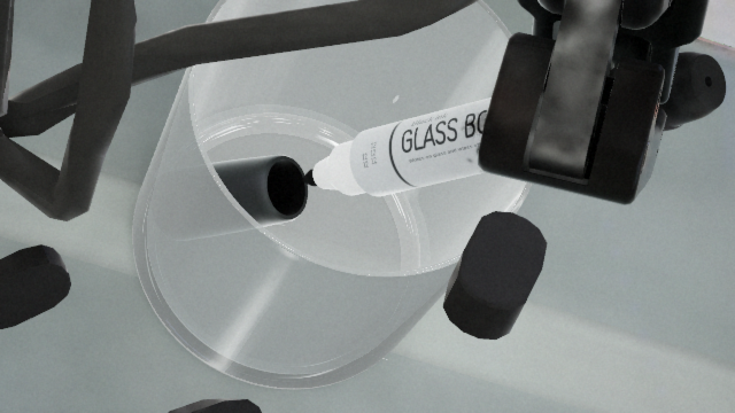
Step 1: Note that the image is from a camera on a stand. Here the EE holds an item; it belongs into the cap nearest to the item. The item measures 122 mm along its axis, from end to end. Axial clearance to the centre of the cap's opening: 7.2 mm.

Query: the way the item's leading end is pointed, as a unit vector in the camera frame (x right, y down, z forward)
[-0.68, 0.15, 0.71]

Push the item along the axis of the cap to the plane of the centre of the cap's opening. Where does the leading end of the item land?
(282, 183)

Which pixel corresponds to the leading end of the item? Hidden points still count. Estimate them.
(304, 179)

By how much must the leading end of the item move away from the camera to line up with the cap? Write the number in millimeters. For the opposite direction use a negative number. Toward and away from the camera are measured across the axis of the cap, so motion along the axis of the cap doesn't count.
1.2

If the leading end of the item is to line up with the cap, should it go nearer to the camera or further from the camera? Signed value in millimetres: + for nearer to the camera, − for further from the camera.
-1.2

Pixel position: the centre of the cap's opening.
(286, 187)

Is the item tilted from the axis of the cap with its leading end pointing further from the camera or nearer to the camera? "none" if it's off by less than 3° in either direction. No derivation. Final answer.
Further

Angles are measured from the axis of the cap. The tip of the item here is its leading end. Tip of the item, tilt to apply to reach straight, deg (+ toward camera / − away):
5°

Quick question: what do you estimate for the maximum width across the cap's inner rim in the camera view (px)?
56 px

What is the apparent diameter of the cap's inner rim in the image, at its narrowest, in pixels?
37 px
